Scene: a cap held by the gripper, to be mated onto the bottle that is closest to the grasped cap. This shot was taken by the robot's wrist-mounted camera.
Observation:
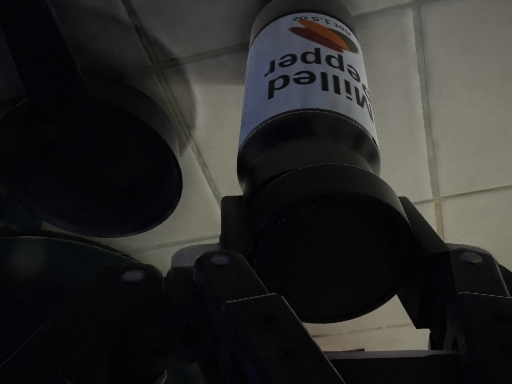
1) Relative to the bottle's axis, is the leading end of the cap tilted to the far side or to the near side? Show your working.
If it were straight, the cap would be seen about 47° from end-on
It's seen about 40° from end-on
Its tail end leans 47 - 40 = 7° to the near side, so its leading end points to the far side
Answer: far side

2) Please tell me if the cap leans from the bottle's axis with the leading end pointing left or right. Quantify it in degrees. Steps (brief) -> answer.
Leading end at [322, 231]
10 mm back along its center line: [328, 255]
If it were straight, that would be at [324, 259]
The difference has a component of 4.1 px right
At about 3.86 px/mm, that's 4.1 / 3.86 = 1.1 mm
Its tail end leans asin(1.1 / 10) = 6° that way, so its leading end points left
Answer: left, 6 deg

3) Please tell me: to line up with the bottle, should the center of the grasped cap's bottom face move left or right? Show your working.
Leading end at [322, 231], bottle at [309, 219]
Gap along the axis ≈ 6.5 mm
Pushed straight on, it lands at [321, 214]
Its miss has a component of 12.2 px right
Scale that way ≈ 3.54 px/mm
Offset = 12.2 / 3.54 = 3.4 mm
Answer: left

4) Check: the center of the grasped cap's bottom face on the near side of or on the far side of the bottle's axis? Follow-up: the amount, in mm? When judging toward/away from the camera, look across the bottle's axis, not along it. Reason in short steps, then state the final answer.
Leading end at [322, 231], bottle at [309, 219]
Gap along the axis ≈ 6.5 mm
Pushed straight on, it lands at [321, 214]
Its miss has a component of 4.8 px to the near side
Scale that way ≈ 2.46 px/mm
Offset = 4.8 / 2.46 = 2.0 mm
Answer: near side, 2.0 mm

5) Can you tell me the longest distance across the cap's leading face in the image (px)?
163 px

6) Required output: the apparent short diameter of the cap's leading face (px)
126 px

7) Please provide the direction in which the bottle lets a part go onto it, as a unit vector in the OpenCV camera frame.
[0.04, -0.69, 0.73]
